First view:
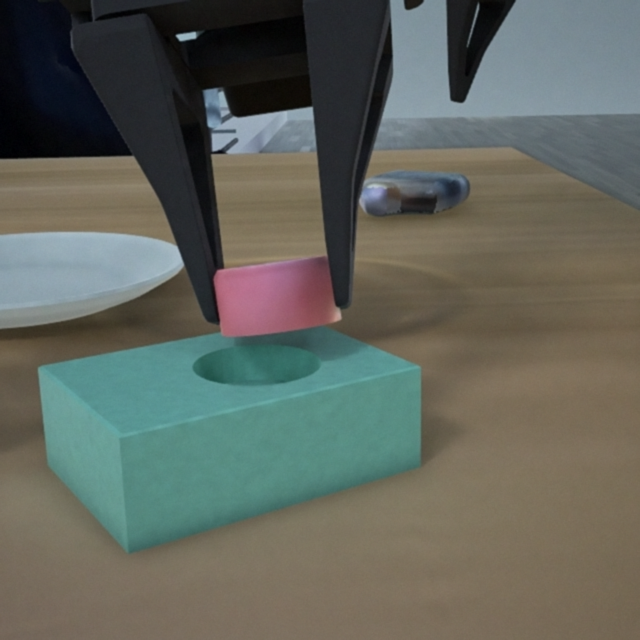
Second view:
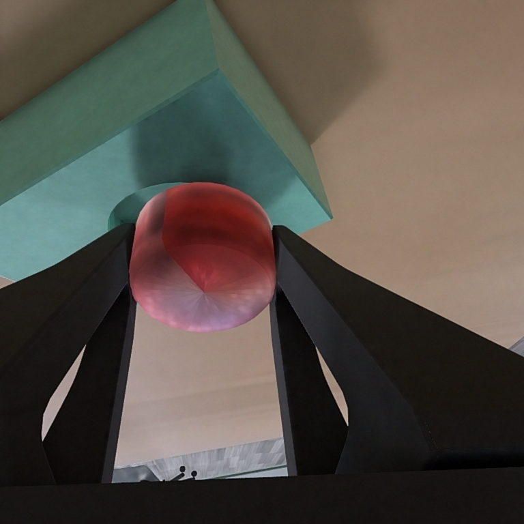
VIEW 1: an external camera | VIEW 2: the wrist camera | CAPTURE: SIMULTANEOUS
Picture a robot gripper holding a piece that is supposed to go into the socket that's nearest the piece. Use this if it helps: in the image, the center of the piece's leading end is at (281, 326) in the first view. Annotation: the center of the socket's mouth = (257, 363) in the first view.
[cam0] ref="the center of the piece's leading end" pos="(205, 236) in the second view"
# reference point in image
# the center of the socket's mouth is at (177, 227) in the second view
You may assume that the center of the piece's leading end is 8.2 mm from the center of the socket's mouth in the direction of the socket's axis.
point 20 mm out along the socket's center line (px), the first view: (254, 289)
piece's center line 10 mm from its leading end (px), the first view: (276, 289)
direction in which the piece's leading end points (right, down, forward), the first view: [0.14, 0.99, 0.08]
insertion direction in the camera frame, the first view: [0.02, 0.96, 0.27]
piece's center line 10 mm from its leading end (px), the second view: (204, 267)
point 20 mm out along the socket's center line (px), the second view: (184, 295)
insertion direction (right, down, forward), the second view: [-0.18, -0.84, 0.51]
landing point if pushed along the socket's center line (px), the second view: (201, 209)
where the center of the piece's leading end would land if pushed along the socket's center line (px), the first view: (282, 356)
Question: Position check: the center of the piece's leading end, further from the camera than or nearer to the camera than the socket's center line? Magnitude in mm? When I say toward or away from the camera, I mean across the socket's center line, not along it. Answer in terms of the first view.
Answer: 6 mm further
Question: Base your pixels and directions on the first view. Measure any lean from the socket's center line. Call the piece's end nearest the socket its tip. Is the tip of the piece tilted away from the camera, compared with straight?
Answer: No
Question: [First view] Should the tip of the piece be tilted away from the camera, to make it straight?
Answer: Yes
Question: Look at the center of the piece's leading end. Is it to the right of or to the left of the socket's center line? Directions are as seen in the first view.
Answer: right
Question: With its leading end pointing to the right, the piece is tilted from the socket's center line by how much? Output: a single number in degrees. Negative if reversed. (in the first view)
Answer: 6
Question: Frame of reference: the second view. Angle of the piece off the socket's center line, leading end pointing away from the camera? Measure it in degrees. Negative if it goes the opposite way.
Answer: 11
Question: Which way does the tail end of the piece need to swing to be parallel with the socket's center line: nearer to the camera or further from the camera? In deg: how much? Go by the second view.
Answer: 11 degrees further
